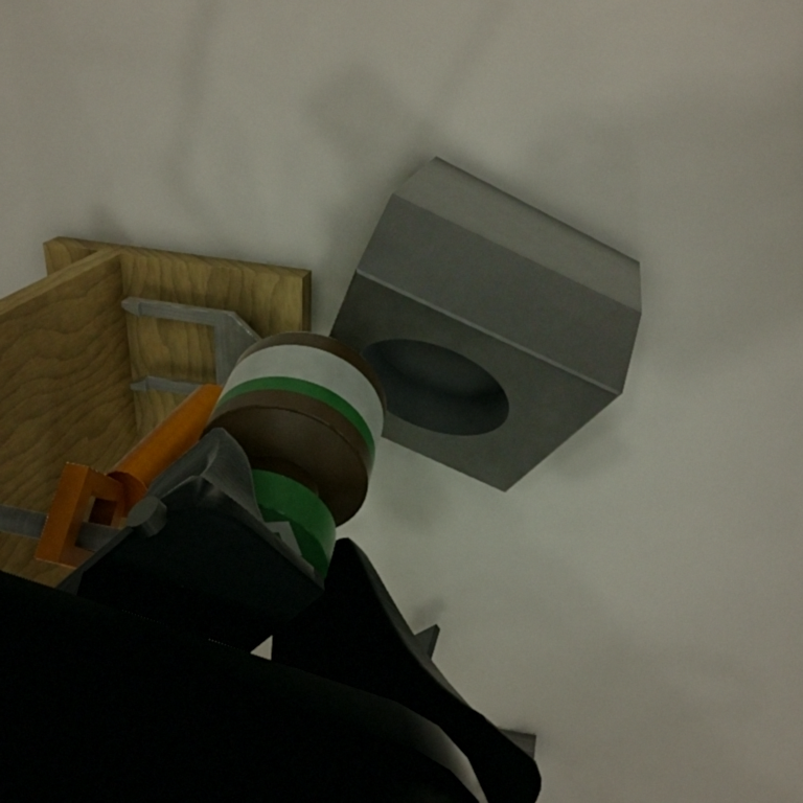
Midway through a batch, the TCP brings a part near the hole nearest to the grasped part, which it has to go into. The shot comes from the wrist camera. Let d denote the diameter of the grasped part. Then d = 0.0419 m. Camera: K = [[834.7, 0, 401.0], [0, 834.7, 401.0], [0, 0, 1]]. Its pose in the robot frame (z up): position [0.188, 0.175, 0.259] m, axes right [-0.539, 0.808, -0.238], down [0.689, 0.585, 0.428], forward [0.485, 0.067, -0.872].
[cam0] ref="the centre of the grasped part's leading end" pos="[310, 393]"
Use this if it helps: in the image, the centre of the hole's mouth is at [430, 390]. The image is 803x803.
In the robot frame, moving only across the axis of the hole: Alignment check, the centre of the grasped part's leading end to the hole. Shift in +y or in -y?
+y
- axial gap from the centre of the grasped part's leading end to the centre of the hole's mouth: 14.1 mm

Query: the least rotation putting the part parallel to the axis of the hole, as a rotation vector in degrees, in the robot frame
[0, 23, -5]

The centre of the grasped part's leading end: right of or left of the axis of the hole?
left

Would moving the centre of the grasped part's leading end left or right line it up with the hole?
right

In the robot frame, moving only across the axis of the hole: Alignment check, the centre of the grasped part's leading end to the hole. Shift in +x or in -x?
-x
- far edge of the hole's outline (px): [412, 424]
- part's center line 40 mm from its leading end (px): [272, 498]
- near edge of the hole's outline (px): [453, 350]
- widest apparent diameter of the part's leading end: 154 px
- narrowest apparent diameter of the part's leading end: 118 px

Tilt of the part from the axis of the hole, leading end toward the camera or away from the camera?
away

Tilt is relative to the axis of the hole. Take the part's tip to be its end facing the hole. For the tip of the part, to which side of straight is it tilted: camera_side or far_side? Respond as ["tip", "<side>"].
["tip", "far_side"]
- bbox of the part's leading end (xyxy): [235, 328, 386, 451]

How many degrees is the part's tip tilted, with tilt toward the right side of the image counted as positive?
-5°

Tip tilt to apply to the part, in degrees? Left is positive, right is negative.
-5°
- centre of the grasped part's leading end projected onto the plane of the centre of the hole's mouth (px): [329, 352]

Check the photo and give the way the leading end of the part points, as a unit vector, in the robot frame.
[-0.11, -0.20, -0.97]
